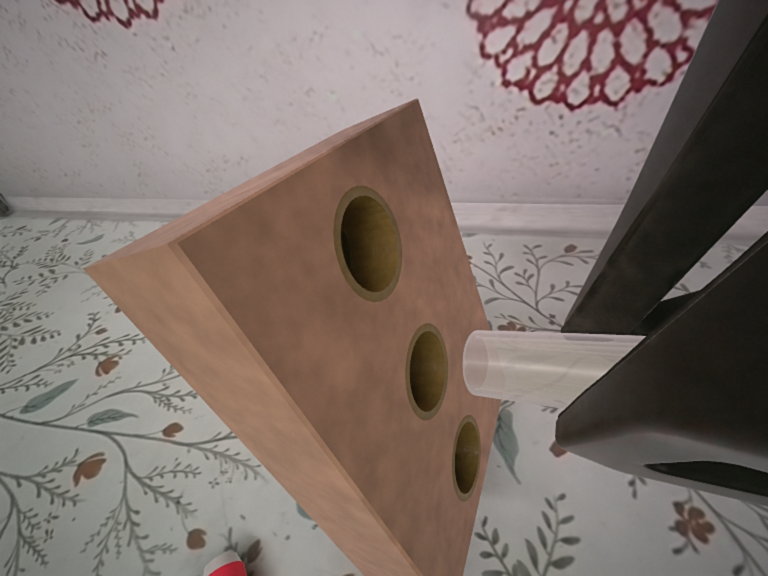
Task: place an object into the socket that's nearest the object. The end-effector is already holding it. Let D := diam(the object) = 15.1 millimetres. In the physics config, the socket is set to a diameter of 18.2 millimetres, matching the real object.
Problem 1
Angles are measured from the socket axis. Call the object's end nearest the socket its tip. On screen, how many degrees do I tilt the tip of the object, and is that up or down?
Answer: 2.3°, down
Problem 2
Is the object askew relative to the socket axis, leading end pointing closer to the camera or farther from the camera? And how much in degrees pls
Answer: 5.5 degrees farther
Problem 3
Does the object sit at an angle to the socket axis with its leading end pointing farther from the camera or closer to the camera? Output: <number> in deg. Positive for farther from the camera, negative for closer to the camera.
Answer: 5.5
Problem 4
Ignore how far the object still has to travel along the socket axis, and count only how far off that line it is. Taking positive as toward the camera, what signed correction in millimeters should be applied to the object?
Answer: +7.8 mm
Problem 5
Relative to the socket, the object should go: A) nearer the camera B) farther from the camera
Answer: A
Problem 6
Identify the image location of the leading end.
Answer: [476, 362]
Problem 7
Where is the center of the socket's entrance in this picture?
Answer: [429, 370]
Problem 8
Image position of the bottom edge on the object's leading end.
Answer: [475, 395]
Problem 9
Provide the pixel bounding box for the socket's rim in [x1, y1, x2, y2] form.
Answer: [409, 331, 445, 411]
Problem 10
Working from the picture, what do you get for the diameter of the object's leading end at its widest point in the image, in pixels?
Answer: 65
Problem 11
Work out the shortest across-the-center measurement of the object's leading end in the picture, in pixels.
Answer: 28
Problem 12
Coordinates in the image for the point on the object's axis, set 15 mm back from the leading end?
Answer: [543, 368]
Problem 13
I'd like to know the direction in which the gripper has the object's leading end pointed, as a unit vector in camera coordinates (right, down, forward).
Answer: [-0.77, 0.05, 0.63]
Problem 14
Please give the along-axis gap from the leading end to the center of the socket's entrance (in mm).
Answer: 8.7
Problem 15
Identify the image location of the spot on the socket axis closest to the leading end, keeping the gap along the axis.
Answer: [464, 372]
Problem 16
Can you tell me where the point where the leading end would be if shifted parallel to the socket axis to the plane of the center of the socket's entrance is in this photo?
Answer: [443, 360]
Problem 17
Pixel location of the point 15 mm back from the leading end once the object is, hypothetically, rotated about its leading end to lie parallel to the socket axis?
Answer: [545, 365]
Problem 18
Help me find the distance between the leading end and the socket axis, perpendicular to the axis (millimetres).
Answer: 8.2
